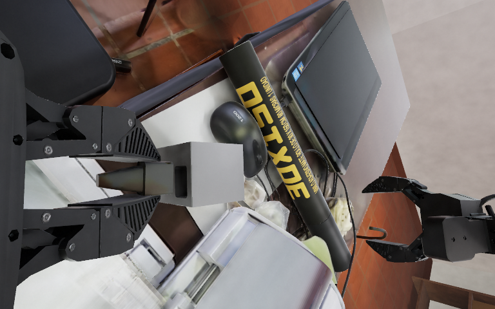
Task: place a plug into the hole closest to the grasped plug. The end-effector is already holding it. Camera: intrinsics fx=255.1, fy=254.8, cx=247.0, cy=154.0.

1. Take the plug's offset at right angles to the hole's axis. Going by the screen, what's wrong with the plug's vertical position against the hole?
It's high
